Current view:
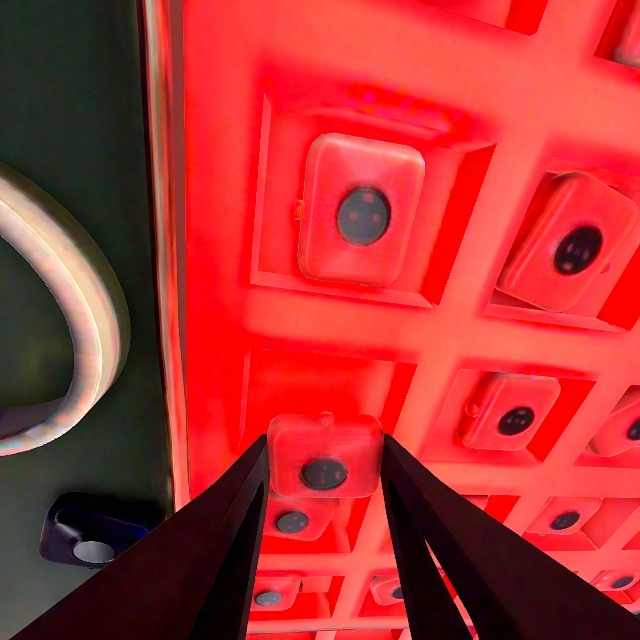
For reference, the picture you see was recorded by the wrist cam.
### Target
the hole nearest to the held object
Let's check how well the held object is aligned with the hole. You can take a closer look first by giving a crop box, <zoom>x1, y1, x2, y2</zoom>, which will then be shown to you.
<zoom>100, 260, 450, 610</zoom>
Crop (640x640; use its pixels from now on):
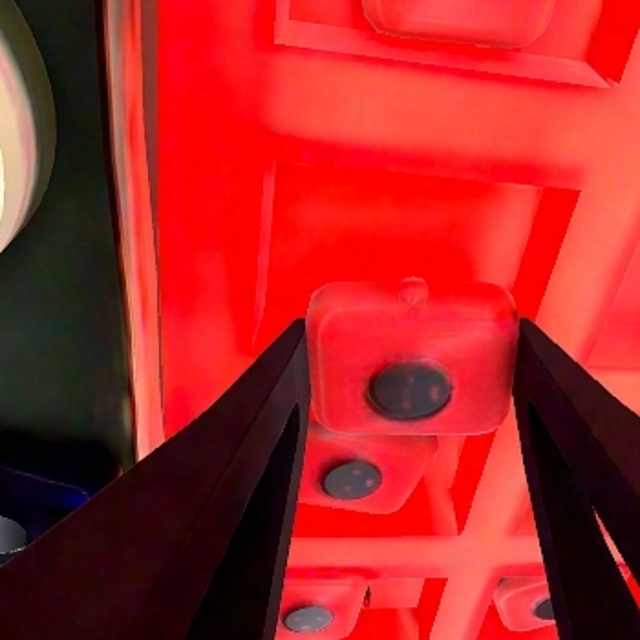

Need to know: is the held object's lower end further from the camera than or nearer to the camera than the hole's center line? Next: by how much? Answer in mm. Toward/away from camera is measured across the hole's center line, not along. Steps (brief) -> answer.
Leading end at (411, 343), hole at (409, 274)
Gap along the axis ≈ 5.0 mm
Pushed straight in, it lands at (408, 325)
Its miss has a component of 50.2 px further from the camera
Scale that way ≈ 3.57 px/mm
Offset = 50.2 / 3.57 = 14.1 mm
So: 14.1 mm further

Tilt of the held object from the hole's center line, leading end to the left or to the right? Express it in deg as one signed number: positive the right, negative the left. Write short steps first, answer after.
Leading end at (411, 343)
10 mm back along its center line: (412, 385)
If it were straight, that would be at (417, 386)
The difference has a component of 4.7 px to the left
At about 5.25 px/mm, that's 4.7 / 5.25 = 0.9 mm
Its back end leans asin(0.9 / 10) = 5° that way, so its leading end points to the right
So: +5

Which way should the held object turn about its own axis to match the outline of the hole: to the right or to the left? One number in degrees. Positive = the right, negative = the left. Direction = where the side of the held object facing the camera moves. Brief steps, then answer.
Across its leading end, its midline runs from (312, 343) to (509, 344)
Matched to the hole, that would run from (312, 331) to (507, 356)
So it's rolled about 9° to the left
So: +9

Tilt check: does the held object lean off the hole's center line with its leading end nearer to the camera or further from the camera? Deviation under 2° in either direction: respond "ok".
Further

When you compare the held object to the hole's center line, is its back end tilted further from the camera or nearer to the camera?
Nearer
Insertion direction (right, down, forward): [-0.10, -0.41, 0.91]
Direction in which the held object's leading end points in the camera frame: [0.00, -0.37, 0.93]
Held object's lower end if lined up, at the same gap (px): (411, 291)
